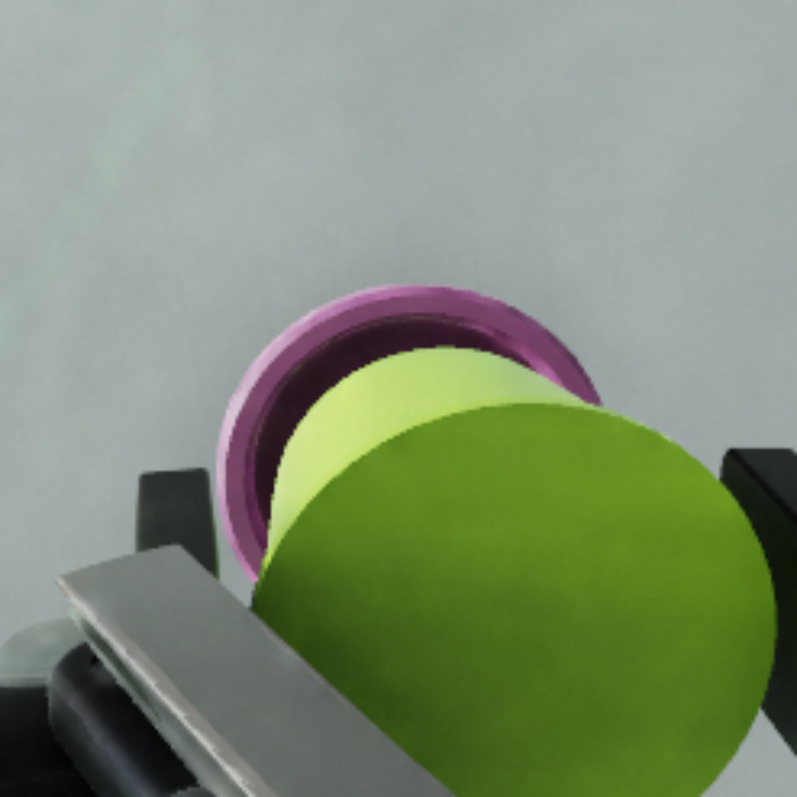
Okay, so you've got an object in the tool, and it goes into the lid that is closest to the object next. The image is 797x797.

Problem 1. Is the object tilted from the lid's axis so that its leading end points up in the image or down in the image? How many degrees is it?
3 degrees up

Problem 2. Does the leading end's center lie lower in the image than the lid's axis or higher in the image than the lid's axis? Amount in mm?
2 mm higher
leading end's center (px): x=435, y=495
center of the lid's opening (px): x=417, y=474
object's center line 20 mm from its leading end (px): x=471, y=549
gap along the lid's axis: 19 mm
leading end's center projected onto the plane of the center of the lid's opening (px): x=408, y=462
